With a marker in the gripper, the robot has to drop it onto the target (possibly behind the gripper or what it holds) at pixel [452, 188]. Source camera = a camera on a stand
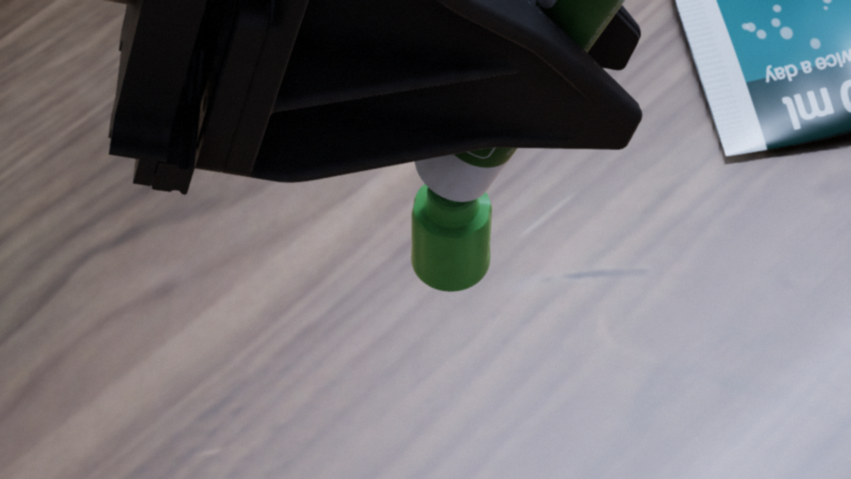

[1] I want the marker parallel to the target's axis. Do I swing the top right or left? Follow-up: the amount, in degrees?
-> left, 20°
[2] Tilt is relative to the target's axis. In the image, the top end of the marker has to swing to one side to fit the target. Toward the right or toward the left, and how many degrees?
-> Toward the left, 20°
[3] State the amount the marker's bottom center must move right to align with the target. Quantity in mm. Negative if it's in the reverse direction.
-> 0
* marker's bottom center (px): (452, 167)
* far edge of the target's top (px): (452, 167)
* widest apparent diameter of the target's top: 50 px
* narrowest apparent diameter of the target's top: 41 px
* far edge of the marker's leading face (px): (453, 134)
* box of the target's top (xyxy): [427, 168, 477, 209]
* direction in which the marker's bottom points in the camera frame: [-0.35, 0.50, 0.79]
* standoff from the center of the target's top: 8 mm
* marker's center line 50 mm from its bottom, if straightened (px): (455, 18)
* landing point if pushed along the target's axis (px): (451, 188)
